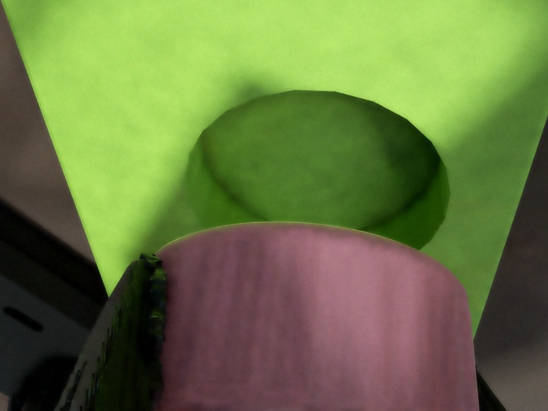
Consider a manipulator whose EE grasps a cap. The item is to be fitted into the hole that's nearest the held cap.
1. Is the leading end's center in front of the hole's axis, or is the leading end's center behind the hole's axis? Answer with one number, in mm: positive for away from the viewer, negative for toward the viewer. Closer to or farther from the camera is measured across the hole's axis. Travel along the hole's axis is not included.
-5.3
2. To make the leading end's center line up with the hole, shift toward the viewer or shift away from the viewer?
Away
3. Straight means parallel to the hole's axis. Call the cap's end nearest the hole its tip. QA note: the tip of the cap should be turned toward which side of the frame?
Right
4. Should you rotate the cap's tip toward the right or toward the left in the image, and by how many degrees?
Toward the right, 2°
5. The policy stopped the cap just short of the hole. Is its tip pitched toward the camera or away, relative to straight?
Its tip is pitched toward the camera.
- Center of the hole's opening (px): [313, 198]
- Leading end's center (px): [302, 287]
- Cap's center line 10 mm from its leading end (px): [297, 347]
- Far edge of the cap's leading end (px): [296, 333]
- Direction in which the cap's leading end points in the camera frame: [0.09, -0.83, 0.55]
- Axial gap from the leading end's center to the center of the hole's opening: 26.8 mm
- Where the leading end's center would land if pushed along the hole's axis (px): [313, 179]
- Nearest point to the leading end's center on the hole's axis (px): [303, 306]
